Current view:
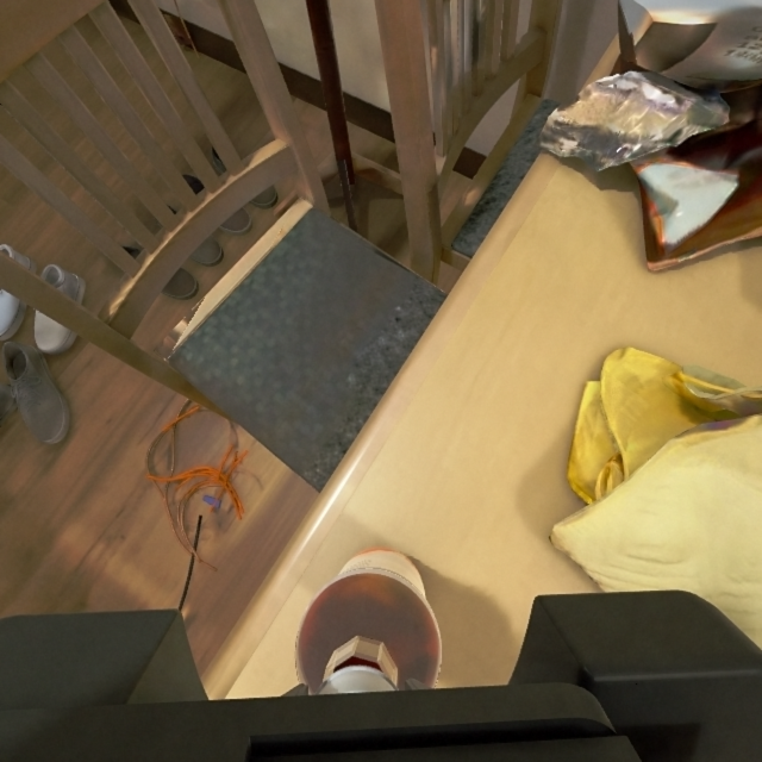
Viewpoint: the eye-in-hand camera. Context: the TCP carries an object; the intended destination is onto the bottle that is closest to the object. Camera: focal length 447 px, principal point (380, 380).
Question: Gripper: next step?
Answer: Tilt the object's rear end 5.0° left and 3.0° farther from the camera, pivoting on its leading end. Move the object 2 mm left and 6 mm closer to the camera. Then slide it straight on.
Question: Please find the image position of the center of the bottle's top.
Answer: (357, 694)
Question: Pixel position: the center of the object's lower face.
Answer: (357, 723)
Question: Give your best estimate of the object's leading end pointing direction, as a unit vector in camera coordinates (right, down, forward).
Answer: [-0.05, 0.32, 0.95]
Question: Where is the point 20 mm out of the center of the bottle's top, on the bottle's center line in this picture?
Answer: (350, 721)
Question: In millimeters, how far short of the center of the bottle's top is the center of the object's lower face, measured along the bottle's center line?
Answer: 4 mm
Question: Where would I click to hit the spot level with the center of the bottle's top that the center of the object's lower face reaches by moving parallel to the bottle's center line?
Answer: (358, 718)
